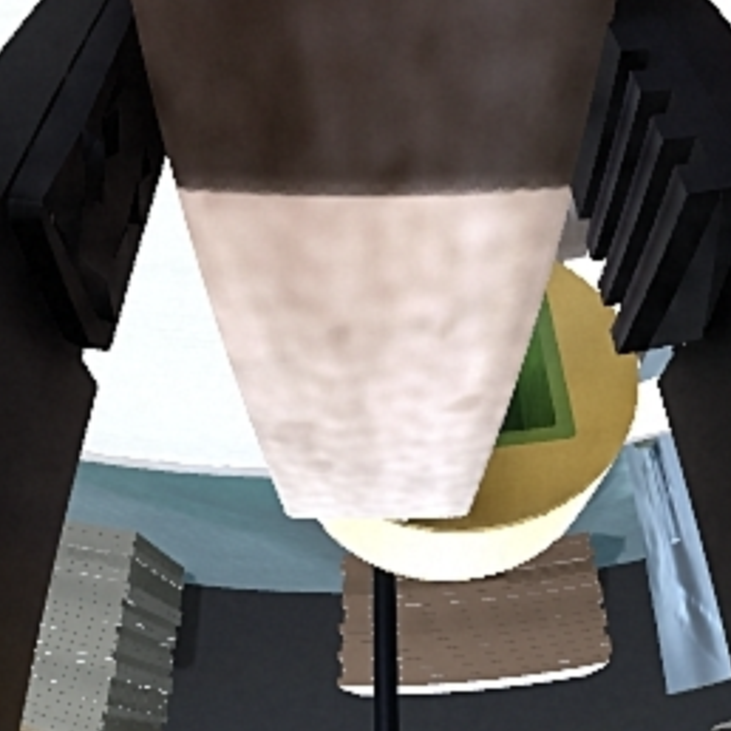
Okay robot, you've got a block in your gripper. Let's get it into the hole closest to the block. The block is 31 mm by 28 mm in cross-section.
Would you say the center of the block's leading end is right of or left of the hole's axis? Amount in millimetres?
left, 15 mm

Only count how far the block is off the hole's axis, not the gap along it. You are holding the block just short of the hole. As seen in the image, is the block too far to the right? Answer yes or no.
No

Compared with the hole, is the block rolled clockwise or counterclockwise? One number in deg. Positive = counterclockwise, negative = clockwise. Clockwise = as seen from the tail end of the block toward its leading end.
0

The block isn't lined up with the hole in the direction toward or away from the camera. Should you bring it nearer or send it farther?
Farther

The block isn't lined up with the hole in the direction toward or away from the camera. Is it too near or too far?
Too near

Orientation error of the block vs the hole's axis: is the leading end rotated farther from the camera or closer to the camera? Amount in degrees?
farther, 2°

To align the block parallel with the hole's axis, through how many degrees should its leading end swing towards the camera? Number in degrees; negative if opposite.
2

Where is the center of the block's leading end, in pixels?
[376, 453]

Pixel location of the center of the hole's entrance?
[460, 368]

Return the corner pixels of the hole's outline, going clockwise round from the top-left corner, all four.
[372, 310], [532, 301], [557, 426], [374, 439]

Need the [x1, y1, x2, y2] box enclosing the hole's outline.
[372, 301, 557, 439]

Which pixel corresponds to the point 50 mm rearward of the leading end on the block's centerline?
[375, 326]

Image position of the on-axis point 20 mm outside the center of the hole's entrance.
[466, 320]

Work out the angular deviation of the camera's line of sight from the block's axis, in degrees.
20°

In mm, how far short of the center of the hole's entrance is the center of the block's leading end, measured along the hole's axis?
10 mm

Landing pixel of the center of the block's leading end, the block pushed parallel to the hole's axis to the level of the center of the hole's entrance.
[377, 469]

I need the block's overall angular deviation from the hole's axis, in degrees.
2°
